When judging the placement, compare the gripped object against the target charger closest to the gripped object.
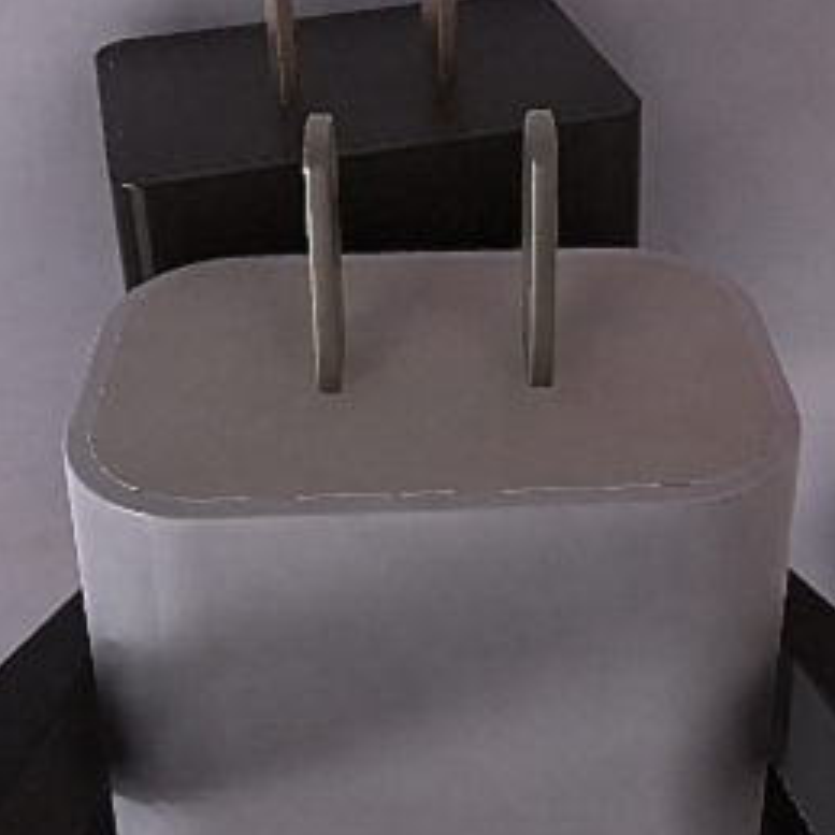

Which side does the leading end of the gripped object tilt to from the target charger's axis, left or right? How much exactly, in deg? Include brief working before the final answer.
Leading end at (434, 492)
20 mm back along its center line: (440, 691)
If it were straight, that would be at (506, 687)
The difference has a component of 63.3 px left
At about 15.69 px/mm, that's 63.3 / 15.69 = 4.0 mm
Its back end leans asin(4.0 / 20) = 12° that way, so its leading end points right
Answer: Right, 12°

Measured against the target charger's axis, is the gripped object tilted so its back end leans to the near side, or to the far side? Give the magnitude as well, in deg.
Near side, 4°

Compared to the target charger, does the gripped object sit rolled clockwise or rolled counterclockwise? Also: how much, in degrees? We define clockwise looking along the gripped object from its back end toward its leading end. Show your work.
Across its leading end, its midline runs from (202, 499) to (663, 485)
Matched to the target charger, that would run from (202, 502) to (664, 482)
So it's rolled about 1° clockwise
Answer: Clockwise, 1°

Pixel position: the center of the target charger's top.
(408, 435)

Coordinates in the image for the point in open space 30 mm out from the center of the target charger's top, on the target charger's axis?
(512, 719)

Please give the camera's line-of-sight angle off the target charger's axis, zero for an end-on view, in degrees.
39°

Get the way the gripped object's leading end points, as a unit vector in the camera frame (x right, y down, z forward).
[-0.05, -0.42, 0.91]

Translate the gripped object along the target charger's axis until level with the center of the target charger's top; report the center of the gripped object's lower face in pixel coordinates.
(412, 432)

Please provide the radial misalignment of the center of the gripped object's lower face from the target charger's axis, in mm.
0.4 mm
